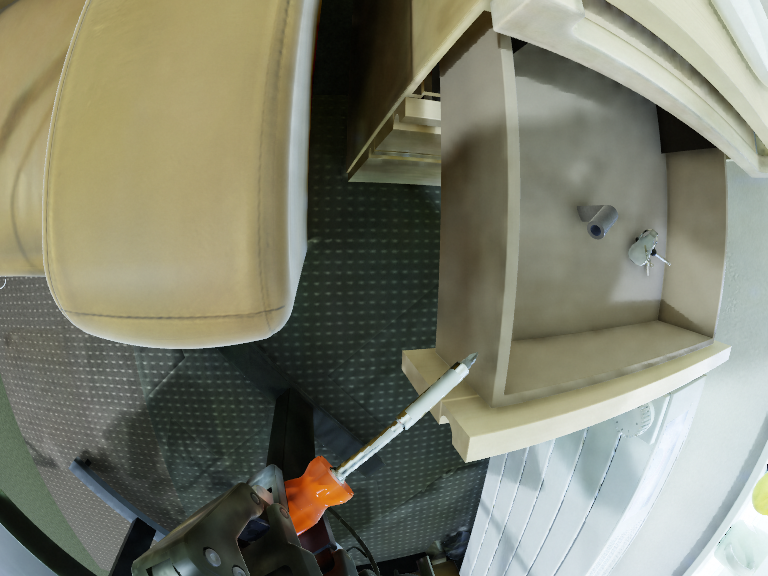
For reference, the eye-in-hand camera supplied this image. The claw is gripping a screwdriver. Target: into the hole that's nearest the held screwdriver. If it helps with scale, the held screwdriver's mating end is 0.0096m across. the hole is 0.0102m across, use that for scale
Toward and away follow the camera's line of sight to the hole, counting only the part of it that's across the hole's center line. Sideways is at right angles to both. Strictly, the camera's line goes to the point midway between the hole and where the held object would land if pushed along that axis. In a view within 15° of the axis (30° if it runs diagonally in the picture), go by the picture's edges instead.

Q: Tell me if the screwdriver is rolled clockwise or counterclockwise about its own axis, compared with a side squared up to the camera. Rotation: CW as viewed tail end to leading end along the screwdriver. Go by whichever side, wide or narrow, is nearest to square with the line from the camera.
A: Counterclockwise

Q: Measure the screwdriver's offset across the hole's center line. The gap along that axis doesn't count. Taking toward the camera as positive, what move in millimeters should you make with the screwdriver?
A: -2.0 mm

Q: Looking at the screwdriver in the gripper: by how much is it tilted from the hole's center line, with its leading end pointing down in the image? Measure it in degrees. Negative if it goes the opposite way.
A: -1

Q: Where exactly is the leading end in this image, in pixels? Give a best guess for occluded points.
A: (478, 352)

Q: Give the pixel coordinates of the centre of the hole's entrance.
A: (595, 230)

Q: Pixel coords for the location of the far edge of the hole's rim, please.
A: (592, 233)

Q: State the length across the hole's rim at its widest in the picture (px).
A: 12 px

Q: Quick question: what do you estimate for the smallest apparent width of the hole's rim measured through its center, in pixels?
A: 9 px

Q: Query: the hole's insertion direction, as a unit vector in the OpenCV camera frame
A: [0.77, -0.55, 0.31]

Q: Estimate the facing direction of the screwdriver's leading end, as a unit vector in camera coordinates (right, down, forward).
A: [0.76, -0.57, 0.31]

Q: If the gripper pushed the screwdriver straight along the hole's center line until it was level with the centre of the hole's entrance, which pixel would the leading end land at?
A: (596, 229)

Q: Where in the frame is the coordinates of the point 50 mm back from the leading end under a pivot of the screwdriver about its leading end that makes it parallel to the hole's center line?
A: (413, 409)
